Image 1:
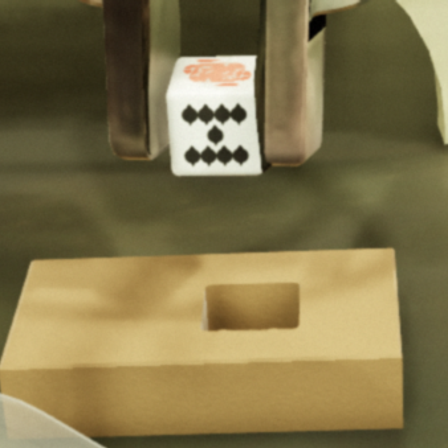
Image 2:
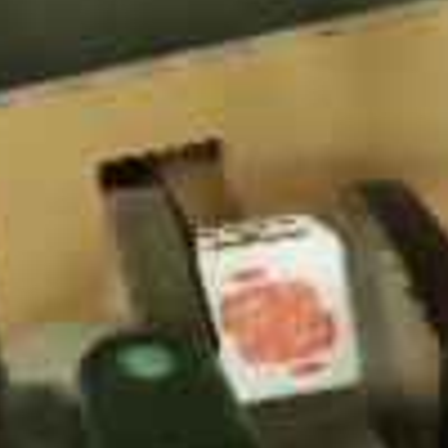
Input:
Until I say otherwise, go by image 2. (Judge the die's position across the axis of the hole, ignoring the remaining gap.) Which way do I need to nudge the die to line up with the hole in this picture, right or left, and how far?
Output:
Left, 4.6 mm
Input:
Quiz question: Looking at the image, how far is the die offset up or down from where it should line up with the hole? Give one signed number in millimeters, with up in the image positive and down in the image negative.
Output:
-4.0 mm
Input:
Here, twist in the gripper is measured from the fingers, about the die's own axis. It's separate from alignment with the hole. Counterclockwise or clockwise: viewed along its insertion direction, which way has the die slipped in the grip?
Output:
It has slipped counterclockwise in the grip.
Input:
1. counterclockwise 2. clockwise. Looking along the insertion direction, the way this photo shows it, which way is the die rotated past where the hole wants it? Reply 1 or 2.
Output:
2
